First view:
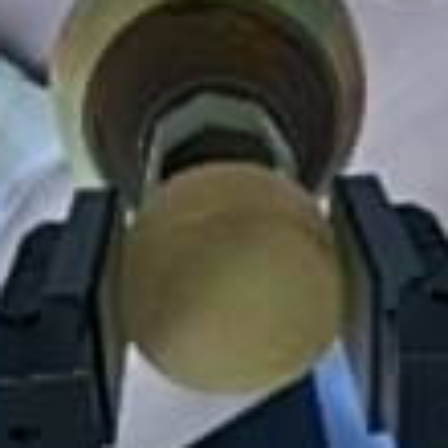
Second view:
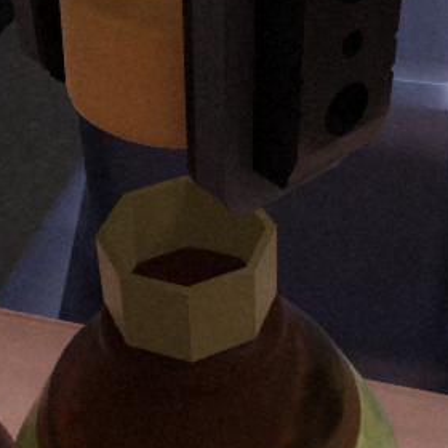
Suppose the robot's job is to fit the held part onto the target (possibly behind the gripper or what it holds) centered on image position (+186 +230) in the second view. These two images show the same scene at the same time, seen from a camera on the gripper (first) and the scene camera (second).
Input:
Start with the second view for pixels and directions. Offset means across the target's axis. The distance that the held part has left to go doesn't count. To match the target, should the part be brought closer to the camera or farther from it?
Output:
Closer
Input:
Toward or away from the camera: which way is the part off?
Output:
Away from the camera
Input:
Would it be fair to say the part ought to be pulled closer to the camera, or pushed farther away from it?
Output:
pulled
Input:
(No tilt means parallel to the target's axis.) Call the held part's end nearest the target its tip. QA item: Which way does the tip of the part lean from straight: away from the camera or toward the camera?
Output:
The tip leans 2° toward the camera.
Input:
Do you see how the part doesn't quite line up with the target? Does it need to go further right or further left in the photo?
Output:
It needs to go further left.
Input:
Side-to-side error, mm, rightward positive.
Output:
1.3 mm
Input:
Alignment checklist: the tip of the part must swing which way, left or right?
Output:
right
